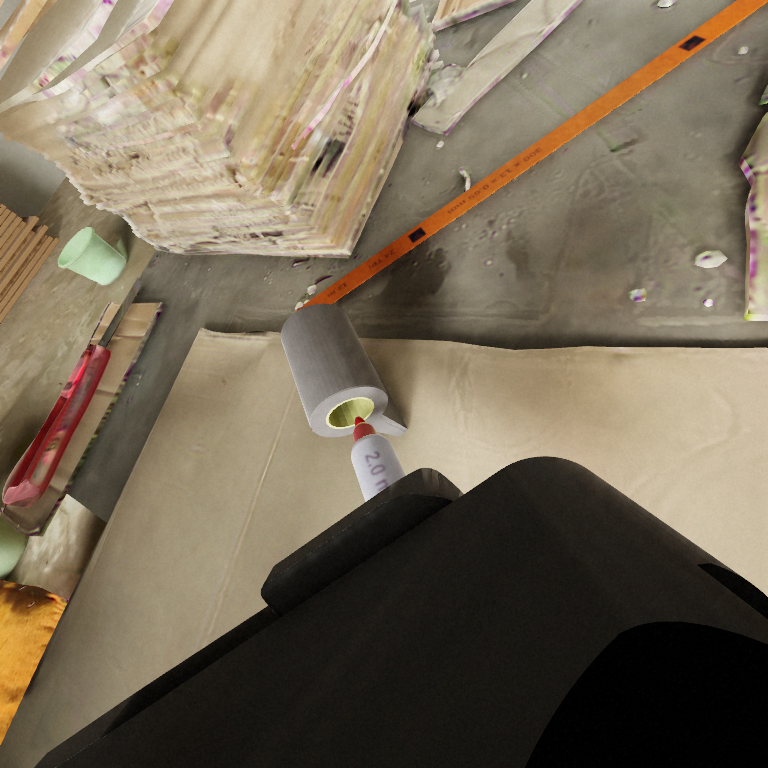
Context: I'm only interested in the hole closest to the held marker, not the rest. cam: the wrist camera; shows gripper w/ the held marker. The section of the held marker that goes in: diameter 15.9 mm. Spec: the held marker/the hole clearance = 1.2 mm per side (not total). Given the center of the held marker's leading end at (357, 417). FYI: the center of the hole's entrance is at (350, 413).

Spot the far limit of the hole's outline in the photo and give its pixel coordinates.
(355, 424)
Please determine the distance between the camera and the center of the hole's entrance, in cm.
15.0 cm
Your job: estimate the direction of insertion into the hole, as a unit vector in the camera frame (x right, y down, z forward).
[-0.38, -0.75, 0.55]
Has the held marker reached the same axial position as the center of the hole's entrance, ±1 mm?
yes
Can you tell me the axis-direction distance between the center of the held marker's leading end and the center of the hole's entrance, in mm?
0.3
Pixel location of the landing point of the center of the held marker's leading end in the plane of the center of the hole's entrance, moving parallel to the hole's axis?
(357, 417)
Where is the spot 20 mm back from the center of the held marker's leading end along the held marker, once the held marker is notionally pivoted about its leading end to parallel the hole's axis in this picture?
(375, 459)
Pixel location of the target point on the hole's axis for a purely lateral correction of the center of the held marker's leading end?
(350, 414)
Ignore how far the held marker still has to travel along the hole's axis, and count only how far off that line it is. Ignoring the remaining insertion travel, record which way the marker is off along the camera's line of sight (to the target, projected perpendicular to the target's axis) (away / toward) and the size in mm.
Away, 4.8 mm
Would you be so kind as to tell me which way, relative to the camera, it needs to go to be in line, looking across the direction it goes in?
Toward the camera
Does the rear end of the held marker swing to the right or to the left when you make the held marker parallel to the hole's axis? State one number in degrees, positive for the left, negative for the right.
-1
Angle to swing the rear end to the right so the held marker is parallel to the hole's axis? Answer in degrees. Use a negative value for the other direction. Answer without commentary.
+1
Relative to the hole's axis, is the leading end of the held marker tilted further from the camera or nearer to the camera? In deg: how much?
15 degrees further
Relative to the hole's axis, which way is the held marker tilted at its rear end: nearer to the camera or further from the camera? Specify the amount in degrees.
15 degrees nearer
